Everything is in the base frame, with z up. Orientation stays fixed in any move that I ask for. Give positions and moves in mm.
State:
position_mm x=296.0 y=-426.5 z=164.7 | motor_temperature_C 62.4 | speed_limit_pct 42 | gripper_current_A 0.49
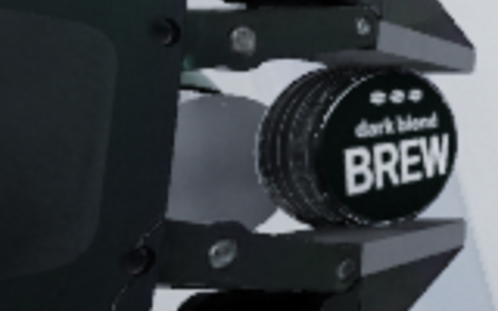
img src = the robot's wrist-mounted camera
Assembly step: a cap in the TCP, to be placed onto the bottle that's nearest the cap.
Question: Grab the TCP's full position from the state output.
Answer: x=296.0 y=-426.5 z=164.7
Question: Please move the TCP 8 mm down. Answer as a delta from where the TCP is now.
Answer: x=0.0 y=0.0 z=-8.0
